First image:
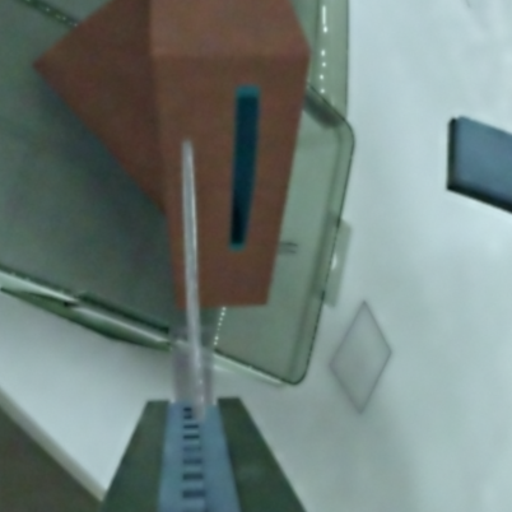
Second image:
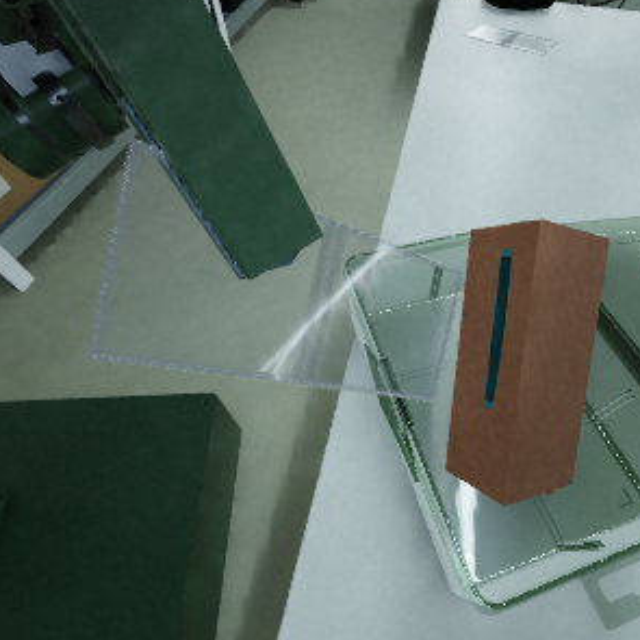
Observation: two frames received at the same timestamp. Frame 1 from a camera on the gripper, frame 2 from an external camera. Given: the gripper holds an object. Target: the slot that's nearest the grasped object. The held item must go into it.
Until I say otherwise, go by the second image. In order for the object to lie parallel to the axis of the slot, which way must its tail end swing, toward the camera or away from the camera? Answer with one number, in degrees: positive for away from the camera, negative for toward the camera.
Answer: 1
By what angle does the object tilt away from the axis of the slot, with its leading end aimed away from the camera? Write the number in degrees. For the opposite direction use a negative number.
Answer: 1
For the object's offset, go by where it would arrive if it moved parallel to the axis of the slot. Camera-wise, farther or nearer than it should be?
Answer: Farther
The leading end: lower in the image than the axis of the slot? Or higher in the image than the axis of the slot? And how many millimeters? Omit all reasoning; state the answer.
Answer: Lower, 3 mm
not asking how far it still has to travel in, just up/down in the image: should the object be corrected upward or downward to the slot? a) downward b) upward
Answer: b
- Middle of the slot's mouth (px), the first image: [243, 180]
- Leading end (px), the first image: [191, 228]
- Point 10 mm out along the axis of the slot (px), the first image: [247, 209]
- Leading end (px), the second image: [448, 337]
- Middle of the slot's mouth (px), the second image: [498, 330]
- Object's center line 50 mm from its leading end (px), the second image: [332, 307]
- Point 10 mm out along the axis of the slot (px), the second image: [479, 330]
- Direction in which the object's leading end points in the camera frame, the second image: [0.81, 0.17, 0.56]
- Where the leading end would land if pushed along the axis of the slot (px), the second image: [469, 337]
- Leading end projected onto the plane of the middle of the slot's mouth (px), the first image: [188, 193]
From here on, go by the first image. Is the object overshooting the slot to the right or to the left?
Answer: left
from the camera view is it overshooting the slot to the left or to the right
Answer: to the left
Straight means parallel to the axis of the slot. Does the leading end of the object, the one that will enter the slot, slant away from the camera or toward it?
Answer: away
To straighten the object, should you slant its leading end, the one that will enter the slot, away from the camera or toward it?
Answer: toward
